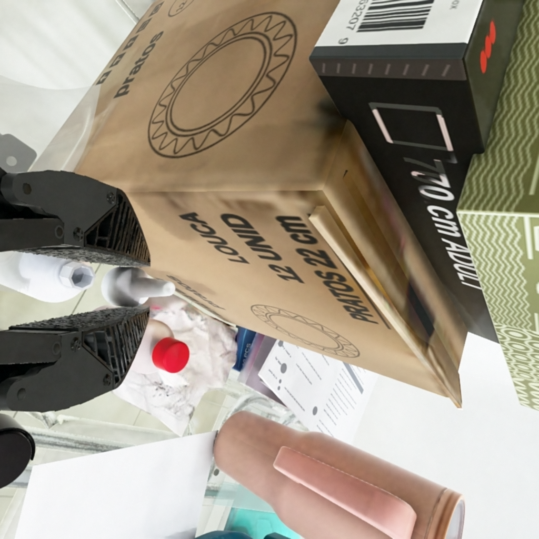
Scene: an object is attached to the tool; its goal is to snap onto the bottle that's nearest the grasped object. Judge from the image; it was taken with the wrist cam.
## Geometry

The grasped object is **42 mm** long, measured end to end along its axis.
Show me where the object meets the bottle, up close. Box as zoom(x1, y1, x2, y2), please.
zoom(50, 190, 200, 340)
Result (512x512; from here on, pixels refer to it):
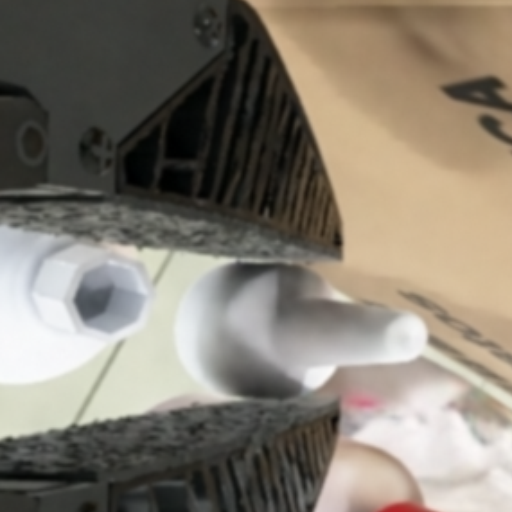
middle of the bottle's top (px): (111, 297)
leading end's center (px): (237, 329)
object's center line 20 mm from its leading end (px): (312, 332)
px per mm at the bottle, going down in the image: 6.4
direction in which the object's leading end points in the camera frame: [-0.75, 0.01, 0.66]
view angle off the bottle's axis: 26°
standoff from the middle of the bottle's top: 33.9 mm
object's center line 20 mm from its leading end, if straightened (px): (316, 350)
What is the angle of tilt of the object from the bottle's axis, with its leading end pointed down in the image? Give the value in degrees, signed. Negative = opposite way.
6
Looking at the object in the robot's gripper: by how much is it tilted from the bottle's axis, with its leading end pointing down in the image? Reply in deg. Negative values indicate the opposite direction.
6
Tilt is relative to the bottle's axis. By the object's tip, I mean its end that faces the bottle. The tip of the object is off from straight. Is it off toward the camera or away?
away
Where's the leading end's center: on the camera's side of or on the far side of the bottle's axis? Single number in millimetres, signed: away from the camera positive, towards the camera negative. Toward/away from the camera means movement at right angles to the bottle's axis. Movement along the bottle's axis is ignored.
2.2
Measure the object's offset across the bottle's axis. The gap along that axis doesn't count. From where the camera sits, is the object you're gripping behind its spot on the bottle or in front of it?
Behind
